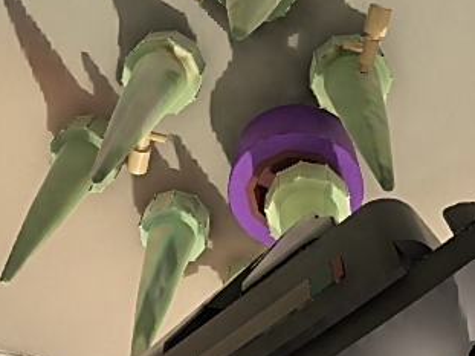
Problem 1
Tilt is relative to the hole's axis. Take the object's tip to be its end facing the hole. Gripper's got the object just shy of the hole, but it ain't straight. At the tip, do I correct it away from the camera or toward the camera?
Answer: Toward

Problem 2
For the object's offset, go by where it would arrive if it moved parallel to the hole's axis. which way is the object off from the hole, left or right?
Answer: right
